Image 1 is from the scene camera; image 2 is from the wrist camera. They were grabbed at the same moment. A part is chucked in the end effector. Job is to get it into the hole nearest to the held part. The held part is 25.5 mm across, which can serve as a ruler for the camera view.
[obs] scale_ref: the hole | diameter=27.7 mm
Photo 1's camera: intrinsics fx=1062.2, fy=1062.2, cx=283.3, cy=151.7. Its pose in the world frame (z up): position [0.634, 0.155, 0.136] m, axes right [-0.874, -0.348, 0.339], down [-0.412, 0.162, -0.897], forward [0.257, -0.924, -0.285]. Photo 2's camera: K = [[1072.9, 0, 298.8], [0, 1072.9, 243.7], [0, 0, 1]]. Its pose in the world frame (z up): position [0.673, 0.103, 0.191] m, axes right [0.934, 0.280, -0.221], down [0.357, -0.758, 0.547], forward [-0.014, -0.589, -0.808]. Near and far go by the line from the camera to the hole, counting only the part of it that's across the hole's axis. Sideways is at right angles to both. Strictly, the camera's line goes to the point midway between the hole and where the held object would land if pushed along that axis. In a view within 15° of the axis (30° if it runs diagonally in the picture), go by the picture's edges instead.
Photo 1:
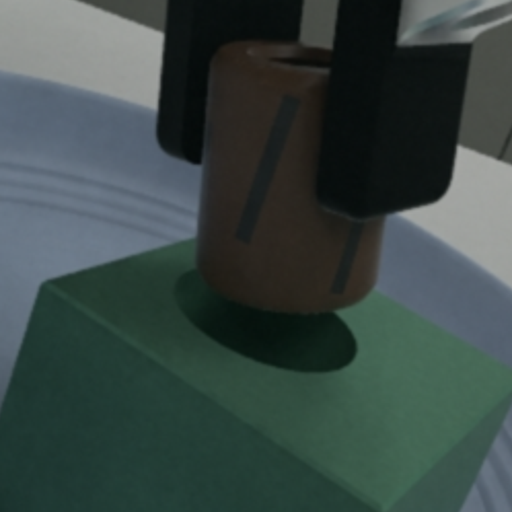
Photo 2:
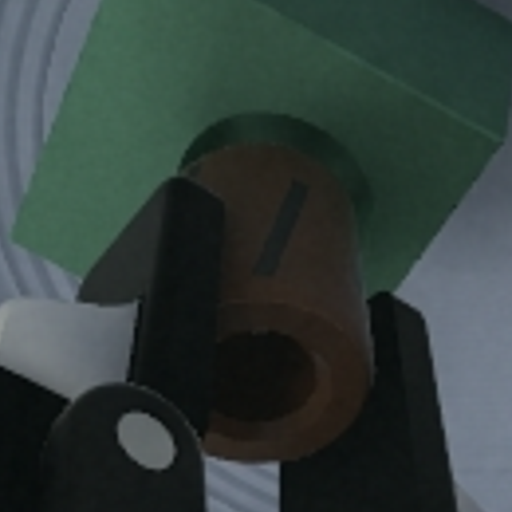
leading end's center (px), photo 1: (285, 279)
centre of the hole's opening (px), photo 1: (266, 316)
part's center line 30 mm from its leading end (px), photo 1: (307, 68)
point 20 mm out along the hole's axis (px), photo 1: (315, 192)
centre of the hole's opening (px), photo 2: (273, 203)
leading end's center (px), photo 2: (257, 220)
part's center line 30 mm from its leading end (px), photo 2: (256, 377)
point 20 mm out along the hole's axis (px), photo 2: (233, 288)
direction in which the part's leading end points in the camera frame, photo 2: [-0.03, -0.58, 0.81]
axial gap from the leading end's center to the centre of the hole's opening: 7 mm
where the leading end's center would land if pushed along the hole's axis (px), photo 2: (270, 193)
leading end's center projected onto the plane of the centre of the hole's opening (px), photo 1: (268, 321)

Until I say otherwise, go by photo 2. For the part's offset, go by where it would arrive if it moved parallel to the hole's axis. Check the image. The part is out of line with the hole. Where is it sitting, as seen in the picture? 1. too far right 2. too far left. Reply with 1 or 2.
2

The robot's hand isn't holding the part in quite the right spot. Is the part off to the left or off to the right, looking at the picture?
It's off to the left.

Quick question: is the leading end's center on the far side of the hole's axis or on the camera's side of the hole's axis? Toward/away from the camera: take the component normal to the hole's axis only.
camera's side

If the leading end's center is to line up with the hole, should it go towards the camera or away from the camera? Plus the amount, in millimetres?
away, 1 mm
